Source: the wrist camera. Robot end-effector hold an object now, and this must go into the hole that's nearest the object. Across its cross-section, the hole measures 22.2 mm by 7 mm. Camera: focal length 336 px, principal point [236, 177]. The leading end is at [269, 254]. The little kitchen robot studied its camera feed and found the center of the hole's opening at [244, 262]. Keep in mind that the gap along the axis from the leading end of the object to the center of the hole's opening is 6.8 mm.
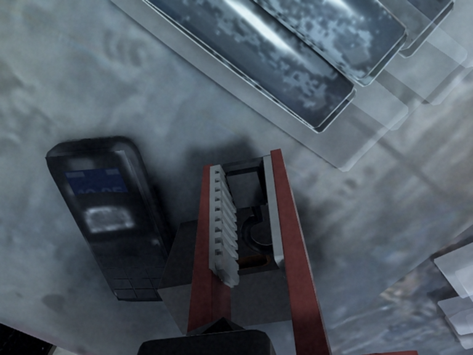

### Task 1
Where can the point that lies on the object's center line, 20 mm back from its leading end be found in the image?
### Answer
[258, 214]

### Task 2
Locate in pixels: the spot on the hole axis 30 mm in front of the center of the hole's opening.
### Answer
[224, 211]

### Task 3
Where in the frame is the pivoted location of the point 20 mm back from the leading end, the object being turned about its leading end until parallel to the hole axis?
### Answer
[257, 217]

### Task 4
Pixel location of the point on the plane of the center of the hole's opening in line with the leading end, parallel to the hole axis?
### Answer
[273, 265]

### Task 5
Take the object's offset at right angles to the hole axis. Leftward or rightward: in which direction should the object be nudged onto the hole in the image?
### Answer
Leftward

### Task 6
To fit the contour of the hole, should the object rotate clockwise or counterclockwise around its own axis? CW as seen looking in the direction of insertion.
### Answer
counterclockwise

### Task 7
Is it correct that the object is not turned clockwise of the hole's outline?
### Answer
No

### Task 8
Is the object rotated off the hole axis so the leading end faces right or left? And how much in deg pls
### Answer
2° left

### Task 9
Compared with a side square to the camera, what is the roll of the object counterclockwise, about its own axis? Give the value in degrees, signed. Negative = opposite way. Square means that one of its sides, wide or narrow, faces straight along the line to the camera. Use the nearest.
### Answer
-18

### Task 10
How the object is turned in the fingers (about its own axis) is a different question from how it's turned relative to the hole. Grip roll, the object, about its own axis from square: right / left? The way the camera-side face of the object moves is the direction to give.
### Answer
left

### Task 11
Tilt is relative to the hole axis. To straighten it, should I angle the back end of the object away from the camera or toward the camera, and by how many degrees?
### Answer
Toward the camera, 6 degrees

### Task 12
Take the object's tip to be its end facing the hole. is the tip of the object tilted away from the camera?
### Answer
no

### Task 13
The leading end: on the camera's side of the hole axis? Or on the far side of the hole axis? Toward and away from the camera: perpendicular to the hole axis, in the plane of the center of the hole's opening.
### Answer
camera's side
